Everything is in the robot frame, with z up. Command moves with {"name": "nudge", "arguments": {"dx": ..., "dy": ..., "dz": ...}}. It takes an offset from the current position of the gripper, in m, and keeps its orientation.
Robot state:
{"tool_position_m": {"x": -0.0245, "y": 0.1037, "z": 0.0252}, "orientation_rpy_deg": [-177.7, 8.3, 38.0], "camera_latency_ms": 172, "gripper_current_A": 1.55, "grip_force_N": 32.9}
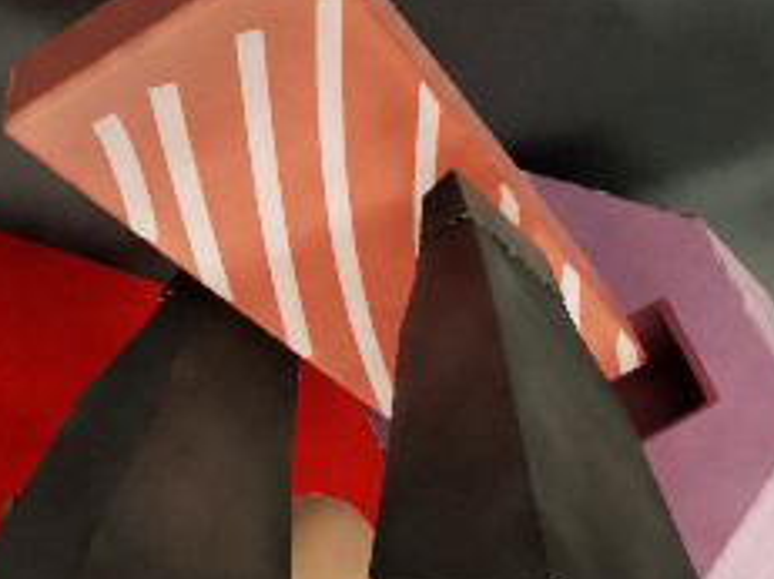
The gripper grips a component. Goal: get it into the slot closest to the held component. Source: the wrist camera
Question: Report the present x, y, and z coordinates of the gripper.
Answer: {"x": -0.0245, "y": 0.1037, "z": 0.0252}
